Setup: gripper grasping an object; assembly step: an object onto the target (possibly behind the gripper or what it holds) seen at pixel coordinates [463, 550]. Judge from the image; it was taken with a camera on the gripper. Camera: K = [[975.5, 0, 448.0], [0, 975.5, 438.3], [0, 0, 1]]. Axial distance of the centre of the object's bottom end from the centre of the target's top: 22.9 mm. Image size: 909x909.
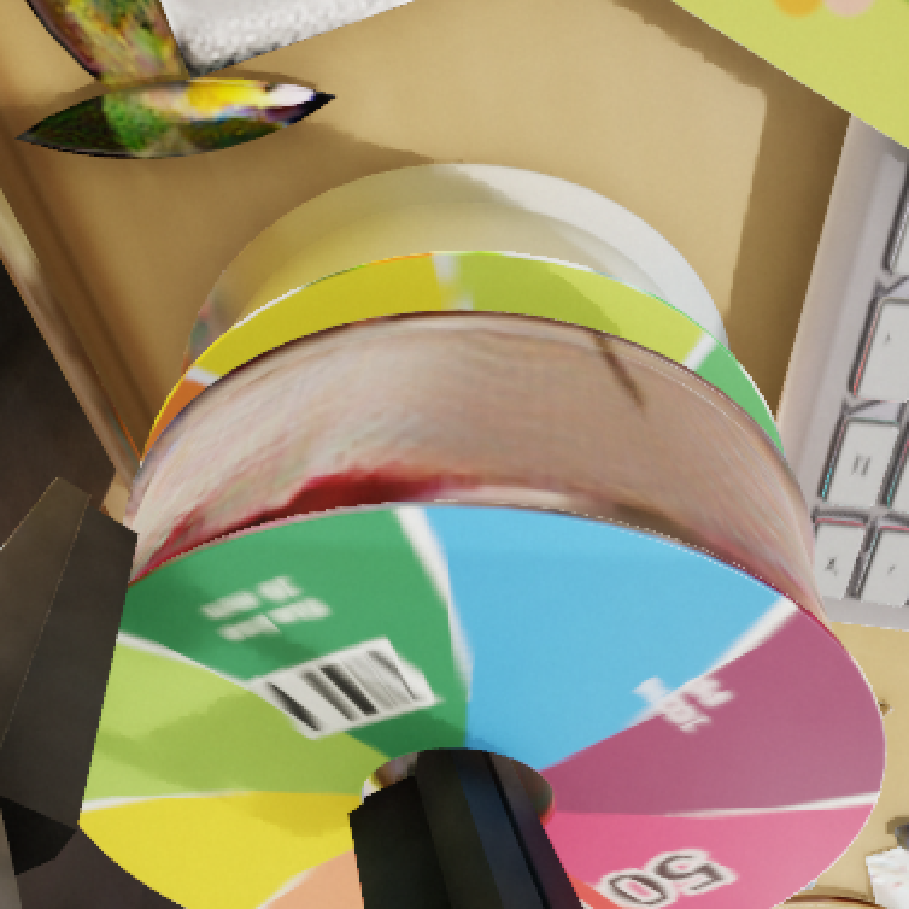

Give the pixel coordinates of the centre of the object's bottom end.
[464, 595]
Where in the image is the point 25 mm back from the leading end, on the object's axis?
[460, 716]
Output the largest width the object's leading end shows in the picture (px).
687 px
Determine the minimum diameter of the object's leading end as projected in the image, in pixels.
466 px
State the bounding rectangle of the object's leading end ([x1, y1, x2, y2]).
[124, 309, 810, 778]
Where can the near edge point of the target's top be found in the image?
[449, 251]
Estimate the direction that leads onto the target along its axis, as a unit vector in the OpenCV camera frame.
[-0.02, -0.58, 0.82]
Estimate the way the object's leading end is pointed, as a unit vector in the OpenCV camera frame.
[0.04, -0.64, 0.77]
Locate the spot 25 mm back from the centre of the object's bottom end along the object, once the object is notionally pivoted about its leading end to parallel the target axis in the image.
[469, 709]
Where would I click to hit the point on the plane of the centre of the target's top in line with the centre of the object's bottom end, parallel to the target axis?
[460, 512]
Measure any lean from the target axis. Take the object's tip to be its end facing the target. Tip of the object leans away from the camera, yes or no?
No
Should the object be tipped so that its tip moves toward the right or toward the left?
Its tip should move toward the left.
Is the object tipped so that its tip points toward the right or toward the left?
Its tip points toward the right.
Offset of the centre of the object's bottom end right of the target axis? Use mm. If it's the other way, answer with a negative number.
0
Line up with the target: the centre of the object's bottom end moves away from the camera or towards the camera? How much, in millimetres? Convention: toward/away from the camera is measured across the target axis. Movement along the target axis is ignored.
away, 10 mm
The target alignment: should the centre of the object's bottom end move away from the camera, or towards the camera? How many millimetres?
away, 10 mm
